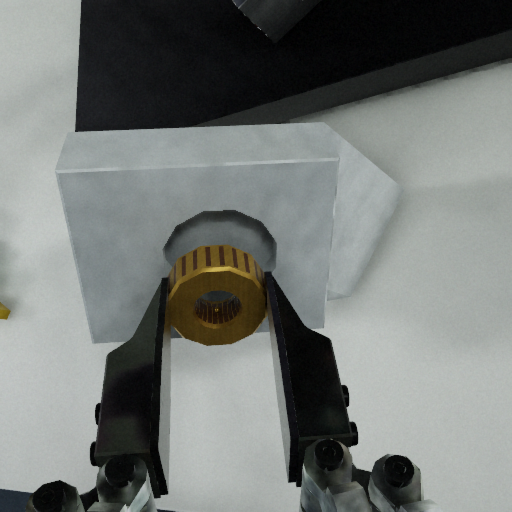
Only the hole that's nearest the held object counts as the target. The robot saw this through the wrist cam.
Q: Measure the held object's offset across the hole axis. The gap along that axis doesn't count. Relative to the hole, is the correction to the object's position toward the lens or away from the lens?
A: Toward the lens

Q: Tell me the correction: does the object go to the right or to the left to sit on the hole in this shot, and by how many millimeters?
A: To the right, 1.9 millimeters

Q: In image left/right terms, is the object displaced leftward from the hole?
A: Yes
